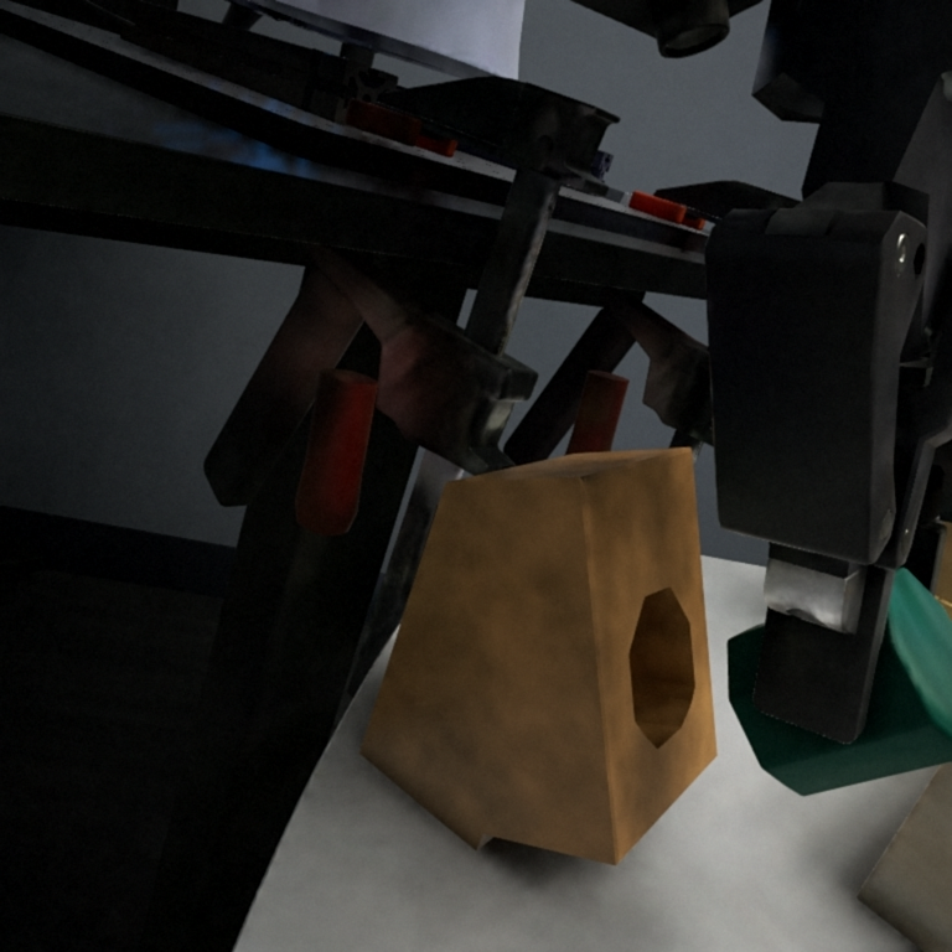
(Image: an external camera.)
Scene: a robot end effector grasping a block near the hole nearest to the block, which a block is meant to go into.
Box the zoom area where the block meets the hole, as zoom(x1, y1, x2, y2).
zoom(502, 490, 952, 940)
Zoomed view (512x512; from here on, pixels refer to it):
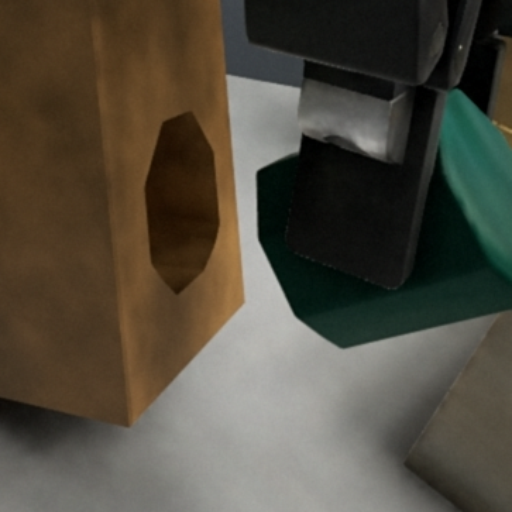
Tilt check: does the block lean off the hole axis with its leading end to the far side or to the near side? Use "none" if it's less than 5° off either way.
Far side
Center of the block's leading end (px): [310, 248]
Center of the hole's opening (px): [185, 200]
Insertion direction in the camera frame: [-0.81, 0.04, 0.58]
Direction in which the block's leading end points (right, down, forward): [-0.66, 0.43, 0.62]
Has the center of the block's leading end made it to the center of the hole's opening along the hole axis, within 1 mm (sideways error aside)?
No
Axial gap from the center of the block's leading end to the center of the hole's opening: 28.9 mm
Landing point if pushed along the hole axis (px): [182, 233]
